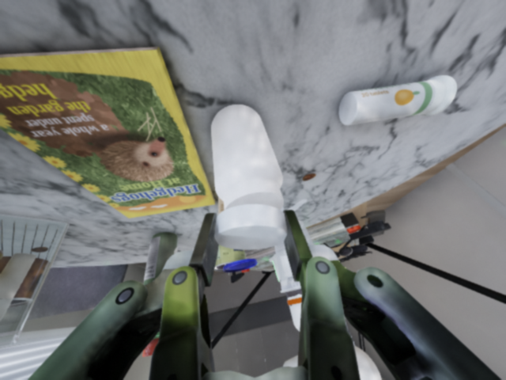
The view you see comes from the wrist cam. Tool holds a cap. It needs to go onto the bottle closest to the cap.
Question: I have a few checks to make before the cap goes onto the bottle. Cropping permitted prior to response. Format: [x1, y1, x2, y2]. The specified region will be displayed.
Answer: [180, 180, 310, 310]
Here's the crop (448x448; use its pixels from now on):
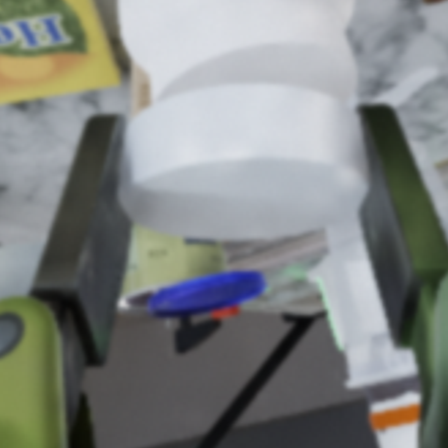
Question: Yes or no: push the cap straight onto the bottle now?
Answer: No. Swing the cap's back end 8° right, pivoting on its leading end. Move the cap 4 mm right and 4 mm towards the camera. Then push it straight on.
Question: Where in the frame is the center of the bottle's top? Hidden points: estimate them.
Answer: (257, 102)
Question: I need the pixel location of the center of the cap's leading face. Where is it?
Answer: (244, 142)
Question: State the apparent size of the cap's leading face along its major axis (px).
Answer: 241 px
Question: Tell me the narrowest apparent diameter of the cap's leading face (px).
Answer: 101 px
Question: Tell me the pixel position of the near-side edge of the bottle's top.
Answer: (248, 46)
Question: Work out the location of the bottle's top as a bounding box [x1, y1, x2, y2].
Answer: [153, 42, 358, 146]
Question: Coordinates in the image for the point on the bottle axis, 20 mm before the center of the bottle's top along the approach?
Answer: (279, 199)
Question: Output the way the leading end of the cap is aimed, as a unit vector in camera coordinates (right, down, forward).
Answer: [-0.05, -0.82, 0.57]
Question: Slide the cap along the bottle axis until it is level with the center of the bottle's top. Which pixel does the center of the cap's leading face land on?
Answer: (239, 115)
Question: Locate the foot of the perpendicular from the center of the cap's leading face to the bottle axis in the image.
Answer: (263, 129)
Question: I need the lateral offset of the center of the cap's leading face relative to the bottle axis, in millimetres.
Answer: 6 mm
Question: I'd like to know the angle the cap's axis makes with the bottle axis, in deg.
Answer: 8°
